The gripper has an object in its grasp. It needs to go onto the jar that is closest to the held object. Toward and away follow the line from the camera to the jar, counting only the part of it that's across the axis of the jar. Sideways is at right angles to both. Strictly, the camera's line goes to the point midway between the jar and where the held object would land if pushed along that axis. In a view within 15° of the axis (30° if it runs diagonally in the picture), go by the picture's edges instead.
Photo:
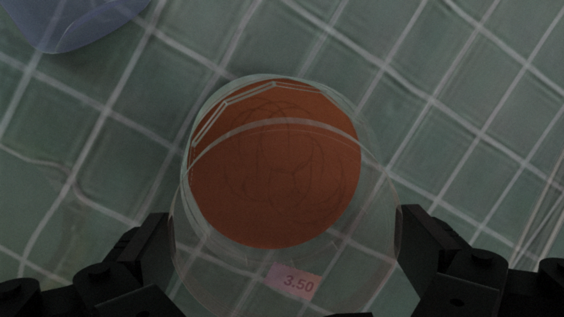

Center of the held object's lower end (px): [285, 225]
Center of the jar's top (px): [285, 182]
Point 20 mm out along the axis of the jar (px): [296, 200]
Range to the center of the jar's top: 15.1 cm
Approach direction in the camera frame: [-0.17, -0.24, 0.95]
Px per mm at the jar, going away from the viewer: 2.5
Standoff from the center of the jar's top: 7.1 mm
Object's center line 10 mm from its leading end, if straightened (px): [290, 237]
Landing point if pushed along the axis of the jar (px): [281, 218]
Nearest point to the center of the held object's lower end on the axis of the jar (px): [289, 188]

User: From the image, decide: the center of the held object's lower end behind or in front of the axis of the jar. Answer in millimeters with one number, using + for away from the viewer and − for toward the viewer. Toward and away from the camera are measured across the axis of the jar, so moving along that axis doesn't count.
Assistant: 12.7

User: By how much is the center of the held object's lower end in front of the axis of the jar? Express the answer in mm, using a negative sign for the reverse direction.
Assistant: -12.7

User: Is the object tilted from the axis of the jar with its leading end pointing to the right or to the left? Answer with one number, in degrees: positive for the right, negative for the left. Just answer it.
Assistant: 8.8

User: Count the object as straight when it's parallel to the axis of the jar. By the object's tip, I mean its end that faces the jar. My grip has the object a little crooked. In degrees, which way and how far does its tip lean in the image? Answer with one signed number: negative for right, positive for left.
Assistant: -8.8°

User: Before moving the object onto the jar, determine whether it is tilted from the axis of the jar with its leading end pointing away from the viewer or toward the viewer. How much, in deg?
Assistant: Toward, 0.4°
